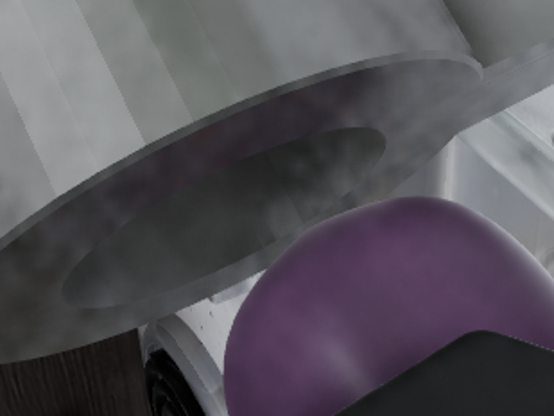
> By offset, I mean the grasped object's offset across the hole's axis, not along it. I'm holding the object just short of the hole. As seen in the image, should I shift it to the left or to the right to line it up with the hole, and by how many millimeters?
To the left, 7 mm

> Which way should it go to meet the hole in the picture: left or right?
Left

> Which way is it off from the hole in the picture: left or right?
Right

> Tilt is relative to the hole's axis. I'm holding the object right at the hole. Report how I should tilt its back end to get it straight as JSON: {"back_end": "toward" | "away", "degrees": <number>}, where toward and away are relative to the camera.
{"back_end": "toward", "degrees": 2}

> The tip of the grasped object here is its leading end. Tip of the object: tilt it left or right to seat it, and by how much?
Right by 5°

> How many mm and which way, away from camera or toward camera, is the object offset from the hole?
3 mm toward the camera.
